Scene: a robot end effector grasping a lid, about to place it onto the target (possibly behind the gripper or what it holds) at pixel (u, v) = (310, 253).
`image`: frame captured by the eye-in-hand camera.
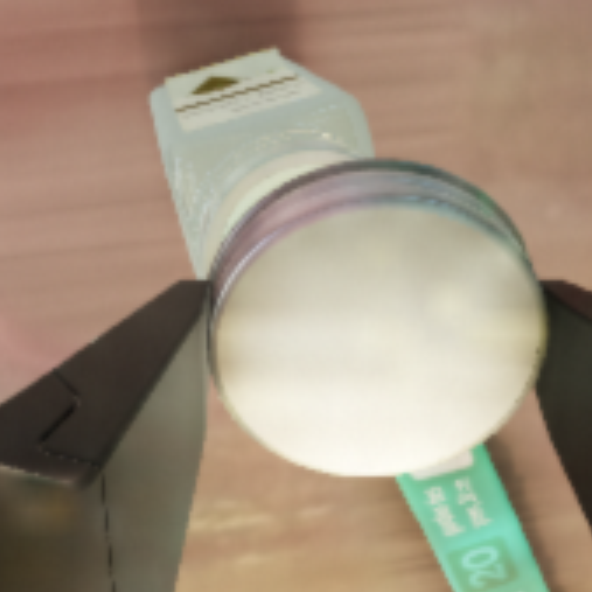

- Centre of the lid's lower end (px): [367, 308]
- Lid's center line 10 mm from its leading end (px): [375, 350]
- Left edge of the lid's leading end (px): [204, 303]
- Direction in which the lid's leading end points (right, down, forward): [0.02, -0.46, 0.89]
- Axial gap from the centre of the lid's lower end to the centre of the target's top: 34.9 mm
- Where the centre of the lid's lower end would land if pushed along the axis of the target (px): [309, 227]
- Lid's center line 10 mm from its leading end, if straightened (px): [390, 340]
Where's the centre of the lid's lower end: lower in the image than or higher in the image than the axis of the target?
Higher
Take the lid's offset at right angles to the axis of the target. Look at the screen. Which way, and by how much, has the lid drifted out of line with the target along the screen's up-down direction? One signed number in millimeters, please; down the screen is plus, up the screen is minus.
-5.0 mm
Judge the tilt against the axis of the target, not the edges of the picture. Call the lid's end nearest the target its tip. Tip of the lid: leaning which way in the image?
Right
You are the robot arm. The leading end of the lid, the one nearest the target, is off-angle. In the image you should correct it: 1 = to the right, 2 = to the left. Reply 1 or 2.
2
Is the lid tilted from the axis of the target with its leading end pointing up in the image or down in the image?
Up
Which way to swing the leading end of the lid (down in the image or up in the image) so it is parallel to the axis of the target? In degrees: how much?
Down, 7.8 degrees
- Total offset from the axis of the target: 5.0 mm
